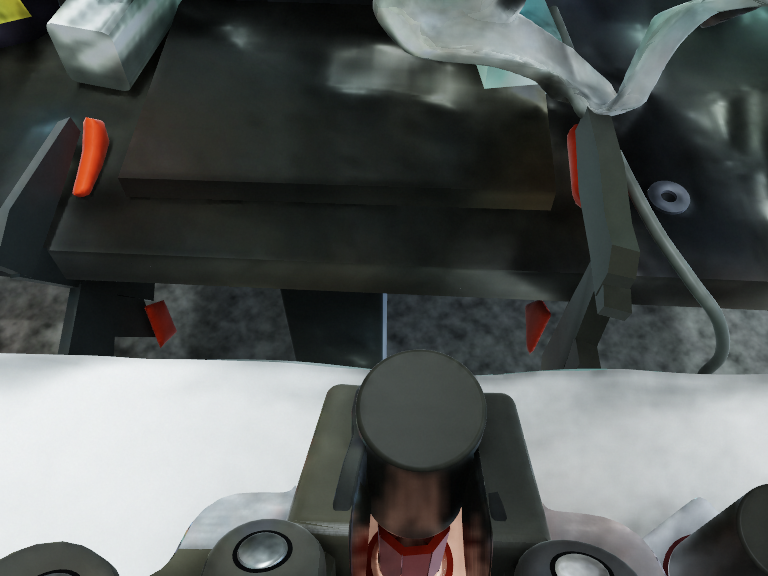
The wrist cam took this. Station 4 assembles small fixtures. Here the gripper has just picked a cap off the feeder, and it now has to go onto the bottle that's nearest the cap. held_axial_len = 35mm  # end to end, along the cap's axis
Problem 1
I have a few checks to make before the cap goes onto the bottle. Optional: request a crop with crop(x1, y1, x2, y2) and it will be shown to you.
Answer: crop(280, 336, 520, 576)
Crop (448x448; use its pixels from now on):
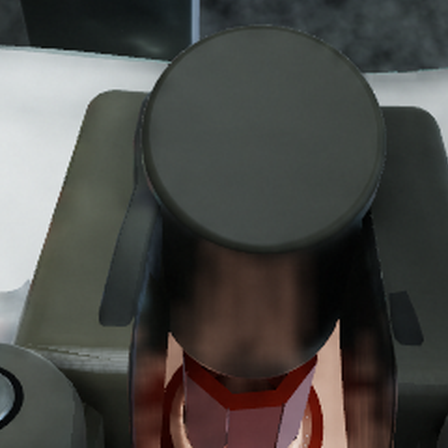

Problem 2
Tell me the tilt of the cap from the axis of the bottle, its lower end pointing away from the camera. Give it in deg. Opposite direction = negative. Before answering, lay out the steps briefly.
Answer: If it were straight, the cap would be seen about 18° from end-on
It's seen about 17° from end-on
Its tail end leans 18 - 17 = 1° toward the camera, so its lower end points away from the camera
Final answer: 1

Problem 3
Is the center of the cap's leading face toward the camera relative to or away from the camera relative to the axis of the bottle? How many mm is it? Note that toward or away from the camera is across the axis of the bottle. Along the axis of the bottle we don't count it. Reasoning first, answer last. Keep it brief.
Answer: Lower end at (250, 284), bottle at (249, 339)
Gap along the axis ≈ 2.5 mm
Pushed straight on, it lands at (249, 292)
Its miss has a component of 46.3 px away from the camera
Scale that way ≈ 10.97 px/mm
Offset = 46.3 / 10.97 = 4.2 mm
Final answer: Away, 4.2 mm

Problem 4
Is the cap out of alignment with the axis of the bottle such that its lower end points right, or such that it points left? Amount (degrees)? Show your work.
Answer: Lower end at (250, 284)
30 mm back along its center line: (261, 156)
If it were straight, that would be at (262, 149)
The difference has a component of 0.5 px left
At about 14.04 px/mm, that's 0.5 / 14.04 = 0.0 mm
Its tail end leans asin(0.0 / 30) = 0° that way
Final answer: 0°

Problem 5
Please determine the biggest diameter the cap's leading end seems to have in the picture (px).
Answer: 188 px

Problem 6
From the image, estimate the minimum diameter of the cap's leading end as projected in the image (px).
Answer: 183 px

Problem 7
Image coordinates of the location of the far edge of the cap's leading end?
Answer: (258, 195)

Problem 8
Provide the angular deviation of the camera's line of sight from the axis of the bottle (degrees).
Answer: 16°
